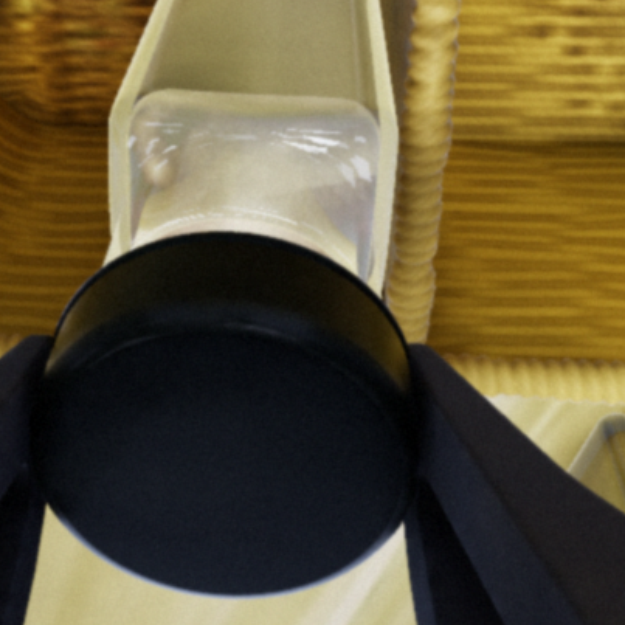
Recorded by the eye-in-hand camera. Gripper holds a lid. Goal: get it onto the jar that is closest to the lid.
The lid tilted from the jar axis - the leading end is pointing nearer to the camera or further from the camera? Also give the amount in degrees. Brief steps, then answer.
Leading end at (230, 381)
10 mm back along its center line: (223, 447)
If it were straight, that would be at (222, 450)
The difference has a component of 3.8 px nearer to the camera
At about 6.23 px/mm, that's 3.8 / 6.23 = 0.6 mm
Its rear end leans asin(0.6 / 10) = 3° that way, so its leading end points further from the camera
So: further, 3°
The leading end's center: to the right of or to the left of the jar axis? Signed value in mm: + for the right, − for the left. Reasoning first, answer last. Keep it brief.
Leading end at (230, 381), jar at (238, 323)
Gap along the axis ≈ 9.6 mm
Pushed straight on, it lands at (236, 324)
Its miss has a component of 1.4 px to the left
Scale that way ≈ 7.71 px/mm
Offset = 1.4 / 7.71 = 0.2 mm
So: -0.2
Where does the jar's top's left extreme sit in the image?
(94, 306)
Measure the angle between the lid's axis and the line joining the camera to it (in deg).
43°
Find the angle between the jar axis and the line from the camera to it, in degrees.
44°
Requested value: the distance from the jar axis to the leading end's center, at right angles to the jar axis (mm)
0.3 mm
